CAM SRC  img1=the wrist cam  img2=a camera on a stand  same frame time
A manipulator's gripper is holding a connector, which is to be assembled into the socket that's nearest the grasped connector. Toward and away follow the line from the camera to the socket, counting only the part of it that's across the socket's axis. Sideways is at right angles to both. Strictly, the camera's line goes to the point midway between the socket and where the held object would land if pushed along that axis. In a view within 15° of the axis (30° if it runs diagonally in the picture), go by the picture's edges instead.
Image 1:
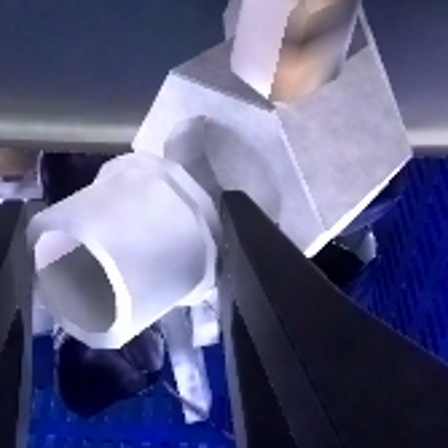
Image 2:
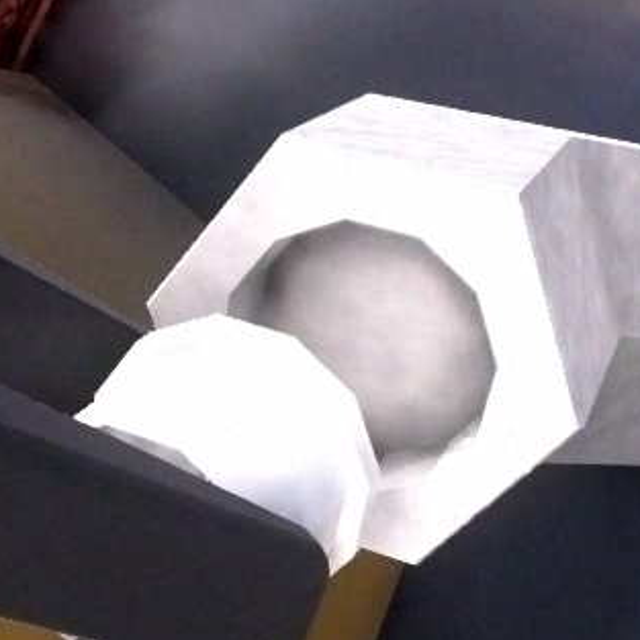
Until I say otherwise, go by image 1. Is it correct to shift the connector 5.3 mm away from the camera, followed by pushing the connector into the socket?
No. Tilt the connector's tail end 5 degrees away from the camera, pivoting on its leading end. Then make that move, and push it straight in.
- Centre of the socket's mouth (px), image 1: x=219, y=186
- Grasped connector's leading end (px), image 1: x=161, y=227
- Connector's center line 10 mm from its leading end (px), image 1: x=112, y=258
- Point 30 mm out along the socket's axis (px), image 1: x=77, y=280
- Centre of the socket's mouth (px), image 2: x=351, y=363
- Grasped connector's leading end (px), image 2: x=234, y=460
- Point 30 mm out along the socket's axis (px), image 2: x=224, y=497
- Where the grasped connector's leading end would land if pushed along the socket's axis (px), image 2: x=303, y=391
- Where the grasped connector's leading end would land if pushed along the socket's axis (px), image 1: x=237, y=175
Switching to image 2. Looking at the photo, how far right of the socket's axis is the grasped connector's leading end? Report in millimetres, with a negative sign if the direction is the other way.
-4.2
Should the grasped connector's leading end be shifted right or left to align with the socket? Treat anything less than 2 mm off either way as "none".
Right
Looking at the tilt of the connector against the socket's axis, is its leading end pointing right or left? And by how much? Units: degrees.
3 degrees right
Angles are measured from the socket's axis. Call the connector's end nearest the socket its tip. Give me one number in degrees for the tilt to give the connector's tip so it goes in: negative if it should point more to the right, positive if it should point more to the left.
+3°
